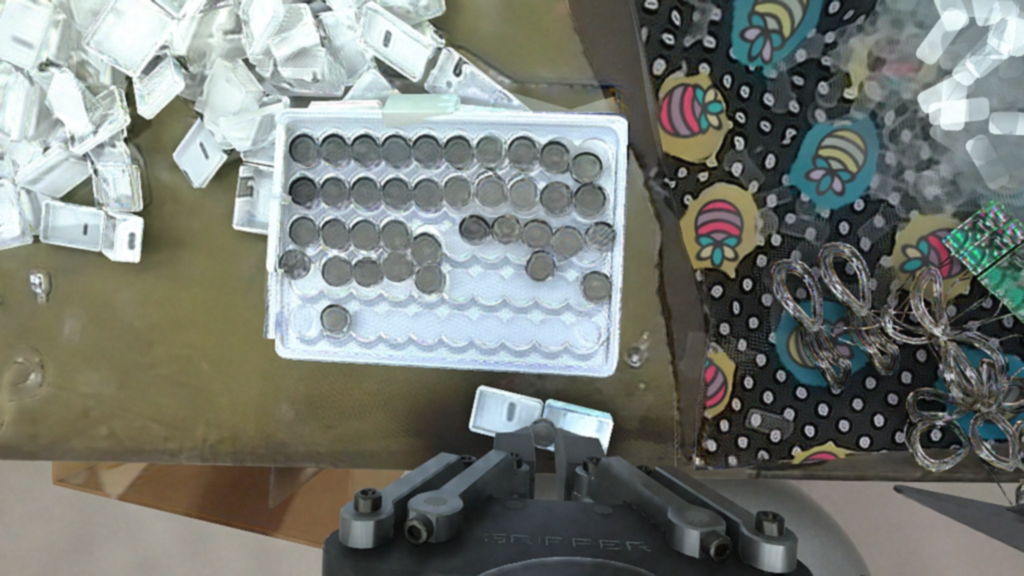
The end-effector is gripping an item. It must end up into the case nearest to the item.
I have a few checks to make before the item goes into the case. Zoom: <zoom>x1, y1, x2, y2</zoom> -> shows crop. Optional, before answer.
<zoom>440, 350, 630, 540</zoom>
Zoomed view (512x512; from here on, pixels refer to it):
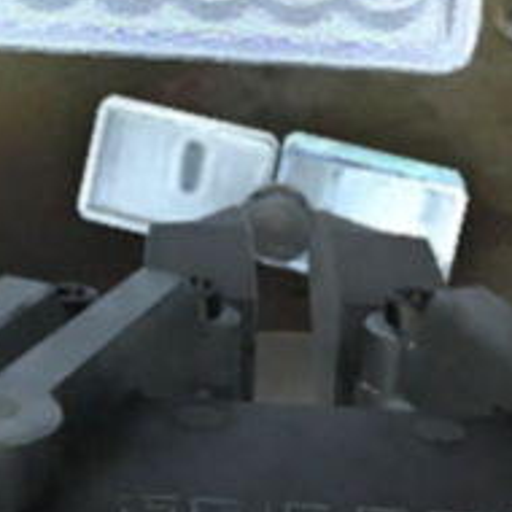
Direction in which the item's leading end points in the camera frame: [0.02, -0.08, 1.00]
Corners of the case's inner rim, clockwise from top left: (291, 154), (458, 195), (434, 297), (267, 255)
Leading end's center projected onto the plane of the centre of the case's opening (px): (277, 211)

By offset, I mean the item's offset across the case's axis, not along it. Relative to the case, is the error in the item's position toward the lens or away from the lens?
Toward the lens

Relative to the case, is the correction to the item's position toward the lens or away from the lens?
Away from the lens
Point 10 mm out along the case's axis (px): (363, 248)
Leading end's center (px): (276, 218)
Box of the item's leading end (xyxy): [236, 179, 316, 257]
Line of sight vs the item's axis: 19 degrees
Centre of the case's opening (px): (362, 225)
